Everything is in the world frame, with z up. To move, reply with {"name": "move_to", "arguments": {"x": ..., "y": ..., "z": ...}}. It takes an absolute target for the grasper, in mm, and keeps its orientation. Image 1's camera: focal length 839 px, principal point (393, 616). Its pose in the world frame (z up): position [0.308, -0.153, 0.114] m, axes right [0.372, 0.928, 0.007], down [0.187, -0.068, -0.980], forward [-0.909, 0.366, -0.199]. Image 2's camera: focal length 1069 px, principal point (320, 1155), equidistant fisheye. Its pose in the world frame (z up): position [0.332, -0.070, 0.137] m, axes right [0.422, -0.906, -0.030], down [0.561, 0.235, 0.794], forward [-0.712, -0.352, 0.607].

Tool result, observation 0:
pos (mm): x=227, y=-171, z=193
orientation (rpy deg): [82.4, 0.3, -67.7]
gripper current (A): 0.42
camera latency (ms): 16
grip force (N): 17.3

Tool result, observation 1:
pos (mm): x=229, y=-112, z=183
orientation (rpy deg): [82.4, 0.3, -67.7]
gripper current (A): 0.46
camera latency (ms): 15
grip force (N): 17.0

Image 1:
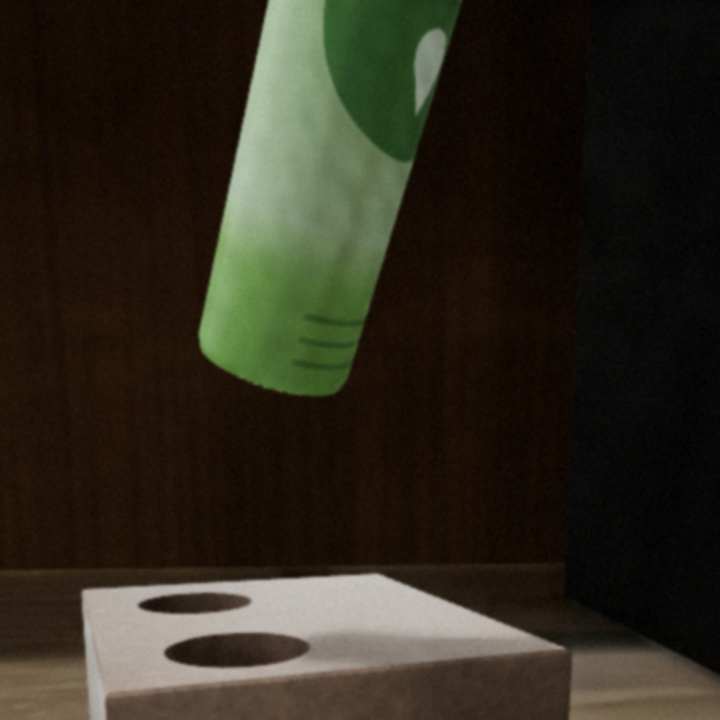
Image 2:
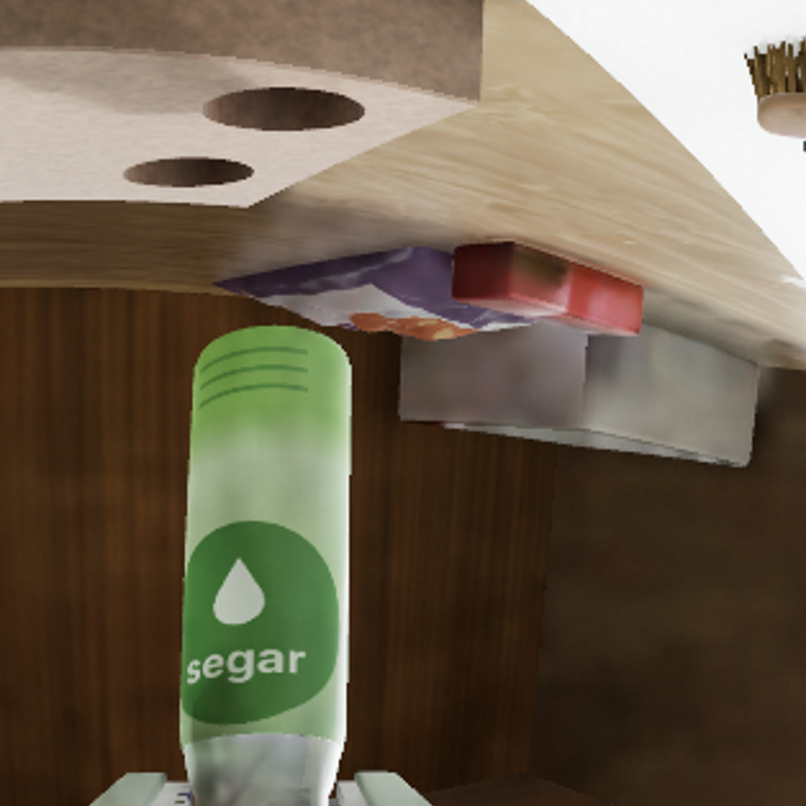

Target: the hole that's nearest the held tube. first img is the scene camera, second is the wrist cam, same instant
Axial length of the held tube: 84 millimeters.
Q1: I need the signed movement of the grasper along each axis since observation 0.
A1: x=2, y=59, z=-10
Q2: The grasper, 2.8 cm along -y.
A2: {"name": "move_to", "arguments": {"x": 229, "y": -140, "z": 183}}
